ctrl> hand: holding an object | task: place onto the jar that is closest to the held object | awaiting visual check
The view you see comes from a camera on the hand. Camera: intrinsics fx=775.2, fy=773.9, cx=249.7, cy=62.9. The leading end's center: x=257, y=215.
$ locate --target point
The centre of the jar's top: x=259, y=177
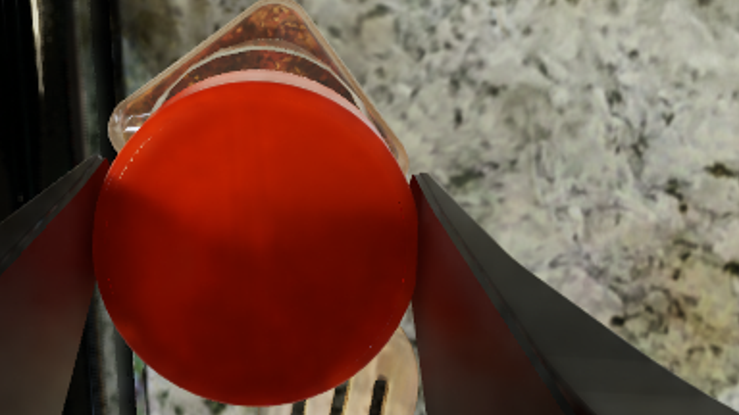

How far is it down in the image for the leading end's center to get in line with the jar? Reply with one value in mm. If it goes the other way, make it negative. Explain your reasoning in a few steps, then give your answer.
Leading end at x=257, y=215, jar at x=259, y=177
Gap along the axis ≈ 4.0 mm
Pushed straight on, it lands at x=257, y=210
Its miss has a component of 33.1 px down in the image
Scale that way ≈ 4.94 px/mm
Offset = 33.1 / 4.94 = 6.7 mm
So: -6.7
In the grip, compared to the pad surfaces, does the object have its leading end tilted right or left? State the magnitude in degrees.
1° left
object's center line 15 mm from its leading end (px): x=256, y=237
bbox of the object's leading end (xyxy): [112, 70, 404, 358]
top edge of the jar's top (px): x=259, y=48
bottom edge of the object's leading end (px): x=257, y=359
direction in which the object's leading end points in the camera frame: [0.03, -0.05, 1.00]
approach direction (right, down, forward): [0.02, -0.05, 1.00]
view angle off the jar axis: 12°
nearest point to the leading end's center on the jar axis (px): x=259, y=181
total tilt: 0°
